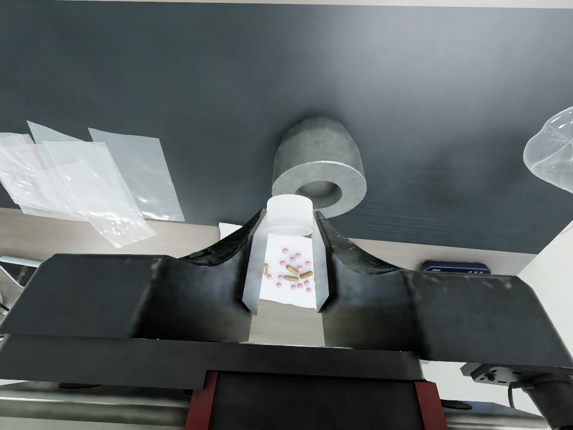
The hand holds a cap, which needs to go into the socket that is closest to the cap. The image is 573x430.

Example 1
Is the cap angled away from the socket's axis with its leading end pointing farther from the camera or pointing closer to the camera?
Closer

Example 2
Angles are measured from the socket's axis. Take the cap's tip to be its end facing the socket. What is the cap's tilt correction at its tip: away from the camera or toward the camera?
The tip needs 14° away from the camera.
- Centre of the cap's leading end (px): [289, 202]
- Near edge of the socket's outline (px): [319, 180]
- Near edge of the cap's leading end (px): [287, 193]
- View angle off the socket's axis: 53 degrees
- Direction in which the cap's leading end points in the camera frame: [0.04, -0.95, 0.30]
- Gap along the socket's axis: 4.4 mm
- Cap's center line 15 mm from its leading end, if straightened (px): [289, 220]
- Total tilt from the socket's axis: 14 degrees
